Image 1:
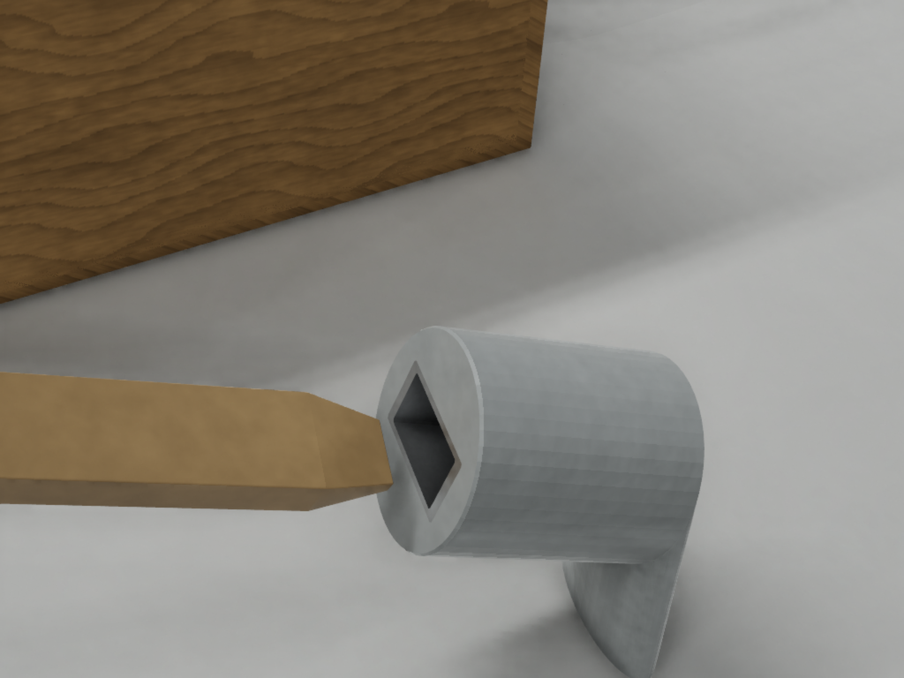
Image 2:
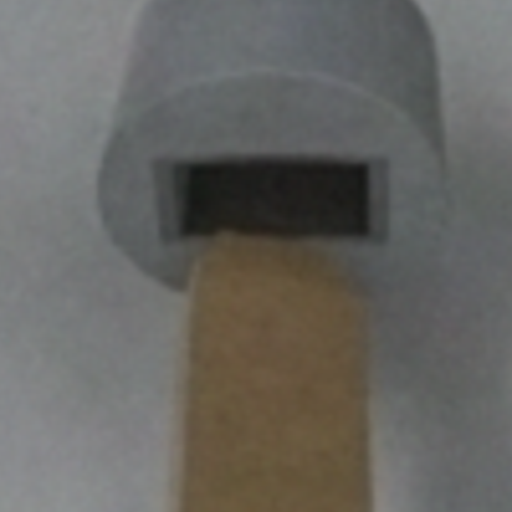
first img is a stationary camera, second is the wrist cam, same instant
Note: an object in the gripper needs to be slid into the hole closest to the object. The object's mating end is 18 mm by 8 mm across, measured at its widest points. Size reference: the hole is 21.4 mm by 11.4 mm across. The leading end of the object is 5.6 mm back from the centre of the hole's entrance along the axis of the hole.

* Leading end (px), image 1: [384, 454]
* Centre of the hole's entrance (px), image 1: [422, 439]
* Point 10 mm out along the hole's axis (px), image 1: [369, 435]
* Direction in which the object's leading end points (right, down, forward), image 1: [0.87, 0.08, 0.49]
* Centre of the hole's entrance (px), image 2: [272, 199]
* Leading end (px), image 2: [272, 246]
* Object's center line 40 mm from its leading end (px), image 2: [269, 440]
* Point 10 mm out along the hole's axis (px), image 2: [269, 238]
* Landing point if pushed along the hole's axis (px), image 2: [273, 224]
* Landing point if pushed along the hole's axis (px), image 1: [414, 456]
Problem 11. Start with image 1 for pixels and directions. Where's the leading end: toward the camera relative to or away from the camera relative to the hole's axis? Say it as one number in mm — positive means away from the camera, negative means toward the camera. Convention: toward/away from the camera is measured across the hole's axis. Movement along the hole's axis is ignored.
2.6
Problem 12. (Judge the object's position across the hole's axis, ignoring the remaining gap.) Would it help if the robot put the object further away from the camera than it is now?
No
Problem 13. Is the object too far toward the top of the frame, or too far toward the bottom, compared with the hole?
Too far toward the bottom
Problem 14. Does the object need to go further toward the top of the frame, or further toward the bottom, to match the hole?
Further toward the top
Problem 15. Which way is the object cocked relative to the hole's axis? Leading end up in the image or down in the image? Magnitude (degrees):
Up, 1°
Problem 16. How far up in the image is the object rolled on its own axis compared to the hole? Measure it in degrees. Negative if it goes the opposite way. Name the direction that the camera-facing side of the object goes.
-16
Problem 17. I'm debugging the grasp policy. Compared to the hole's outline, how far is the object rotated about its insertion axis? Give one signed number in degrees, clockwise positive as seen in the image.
16°
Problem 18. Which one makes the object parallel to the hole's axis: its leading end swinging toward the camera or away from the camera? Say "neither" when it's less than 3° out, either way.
neither
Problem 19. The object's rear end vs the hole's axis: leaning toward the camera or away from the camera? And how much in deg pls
Toward, 1°
